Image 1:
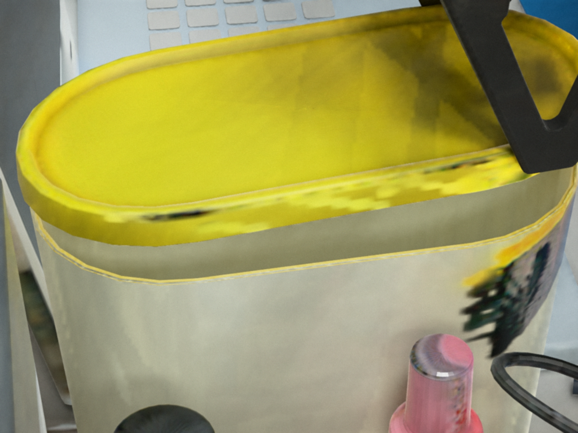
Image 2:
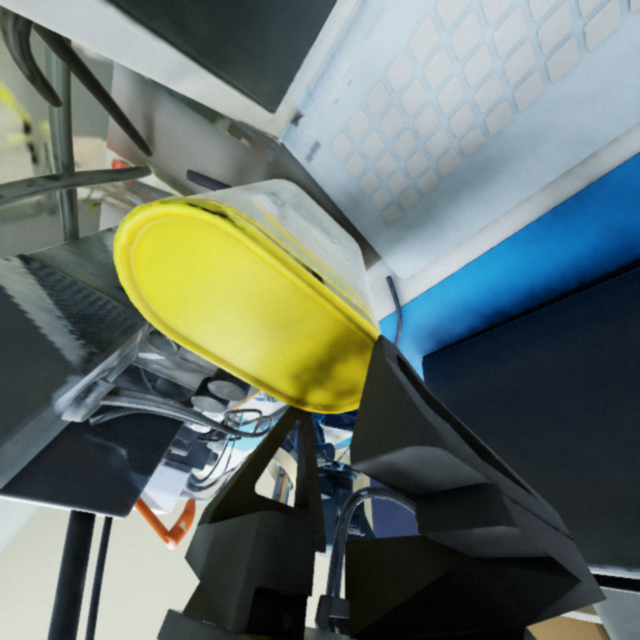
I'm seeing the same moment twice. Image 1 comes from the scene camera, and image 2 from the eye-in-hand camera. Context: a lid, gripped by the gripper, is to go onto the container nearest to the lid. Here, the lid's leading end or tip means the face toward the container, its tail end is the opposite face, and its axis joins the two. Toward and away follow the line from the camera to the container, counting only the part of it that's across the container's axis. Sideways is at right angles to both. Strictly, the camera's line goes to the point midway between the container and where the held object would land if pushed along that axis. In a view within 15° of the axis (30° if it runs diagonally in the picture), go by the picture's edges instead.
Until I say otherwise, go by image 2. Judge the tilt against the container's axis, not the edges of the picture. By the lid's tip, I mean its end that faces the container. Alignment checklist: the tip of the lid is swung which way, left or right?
right
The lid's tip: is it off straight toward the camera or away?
Away, by 5°.
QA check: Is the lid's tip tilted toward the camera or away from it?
The tip is tilted 5° away from the camera.
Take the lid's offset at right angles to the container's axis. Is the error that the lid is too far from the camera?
Yes
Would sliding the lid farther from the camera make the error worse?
Yes
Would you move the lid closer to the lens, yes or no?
Yes
